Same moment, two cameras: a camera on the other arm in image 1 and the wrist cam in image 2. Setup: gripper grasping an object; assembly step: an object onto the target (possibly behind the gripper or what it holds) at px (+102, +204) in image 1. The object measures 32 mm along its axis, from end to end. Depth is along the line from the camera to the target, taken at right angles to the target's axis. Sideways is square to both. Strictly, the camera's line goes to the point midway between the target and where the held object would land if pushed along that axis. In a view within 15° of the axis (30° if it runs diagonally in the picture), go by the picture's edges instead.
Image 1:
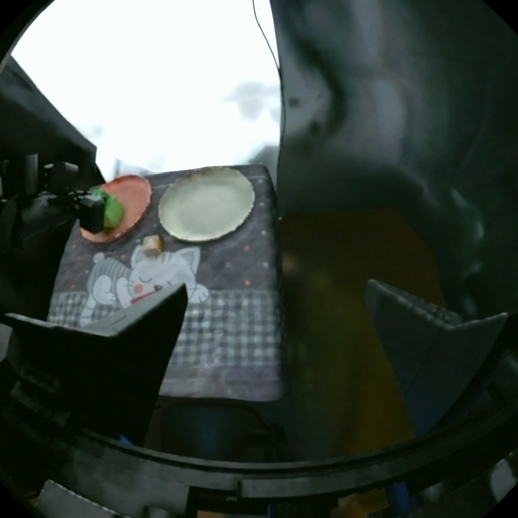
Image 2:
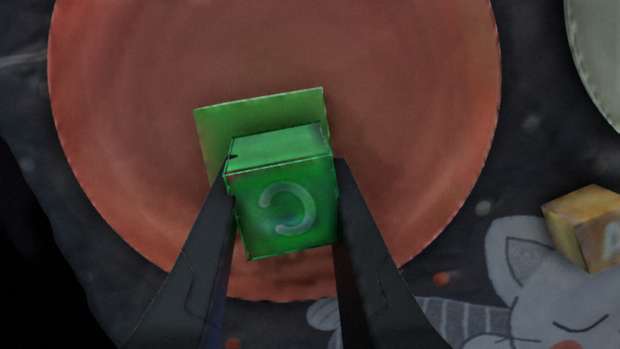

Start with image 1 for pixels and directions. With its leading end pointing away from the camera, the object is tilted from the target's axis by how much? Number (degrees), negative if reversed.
9

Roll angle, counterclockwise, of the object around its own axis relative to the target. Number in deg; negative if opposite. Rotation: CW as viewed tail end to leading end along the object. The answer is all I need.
1

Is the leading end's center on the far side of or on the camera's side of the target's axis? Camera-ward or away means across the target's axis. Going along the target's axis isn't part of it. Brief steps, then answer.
Image 1: leading end at [103, 203], target at [102, 204]
Image 2: leading end at [284, 167], target at [268, 163]
Let g be the gap along the axis, d the offset away from image 1's camera, and s the offset downward in image 1
s ≈ -2.4 mm
In image 1 it looks 1.2 mm out along the axis: 0.82 g + 0.57 d = 1.2
In image 2 it looks 5.9 mm across the axis (right is positive): -1.0 d + 0.07 s = 5.9
Solving: g = 5.7 mm, d = -6.1 mm
=> Camera's side
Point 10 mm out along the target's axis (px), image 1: [100, 201]
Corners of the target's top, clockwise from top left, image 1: [100, 195], [115, 195], [105, 213], [90, 213]
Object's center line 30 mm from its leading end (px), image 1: [96, 196]
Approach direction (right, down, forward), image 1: [0.02, 0.45, 0.89]
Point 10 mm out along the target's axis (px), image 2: [265, 169]
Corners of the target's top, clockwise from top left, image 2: [191, 109], [322, 88], [341, 213], [220, 231]
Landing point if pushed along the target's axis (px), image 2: [285, 163]
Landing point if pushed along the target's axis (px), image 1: [104, 204]
